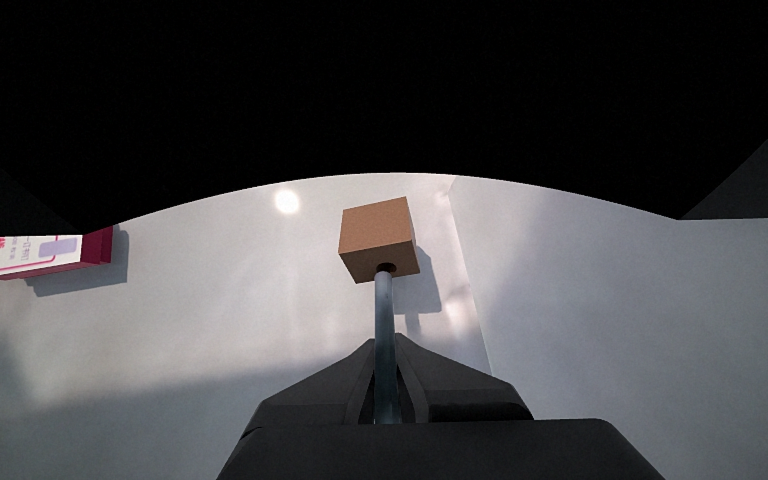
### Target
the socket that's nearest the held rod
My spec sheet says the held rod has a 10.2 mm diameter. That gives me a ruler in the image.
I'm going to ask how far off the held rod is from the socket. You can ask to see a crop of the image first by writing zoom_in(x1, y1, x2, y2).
zoom_in(330, 230, 430, 330)
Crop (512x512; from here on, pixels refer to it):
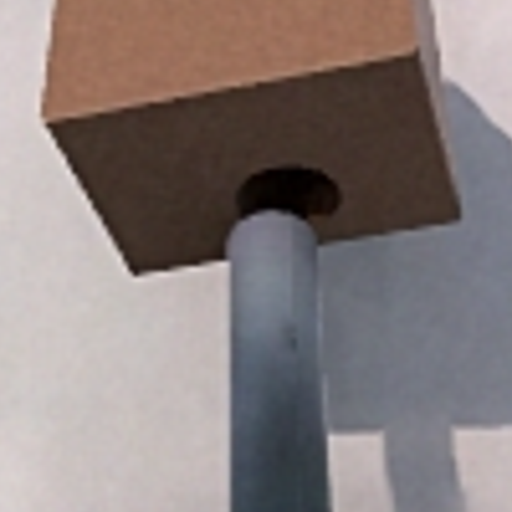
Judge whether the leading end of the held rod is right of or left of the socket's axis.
left
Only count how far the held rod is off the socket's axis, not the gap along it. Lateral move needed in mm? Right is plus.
1.9 mm
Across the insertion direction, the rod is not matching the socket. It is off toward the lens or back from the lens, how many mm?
Back from the lens, 5.2 mm.
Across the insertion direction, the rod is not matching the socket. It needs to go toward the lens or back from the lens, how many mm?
Toward the lens, 5.2 mm.
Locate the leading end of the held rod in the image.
[272, 235]
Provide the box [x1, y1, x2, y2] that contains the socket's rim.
[235, 165, 341, 230]
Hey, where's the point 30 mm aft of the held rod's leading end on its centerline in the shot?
[278, 475]
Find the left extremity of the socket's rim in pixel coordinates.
[234, 200]
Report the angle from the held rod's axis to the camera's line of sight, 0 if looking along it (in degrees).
53°
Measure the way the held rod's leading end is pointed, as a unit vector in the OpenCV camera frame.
[-0.02, -0.71, 0.71]
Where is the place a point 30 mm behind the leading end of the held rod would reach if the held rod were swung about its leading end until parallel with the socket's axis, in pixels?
[278, 479]
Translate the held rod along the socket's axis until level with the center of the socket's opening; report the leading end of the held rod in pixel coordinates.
[272, 227]
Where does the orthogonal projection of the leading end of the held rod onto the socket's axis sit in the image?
[288, 207]
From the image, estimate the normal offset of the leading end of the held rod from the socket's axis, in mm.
5.6 mm
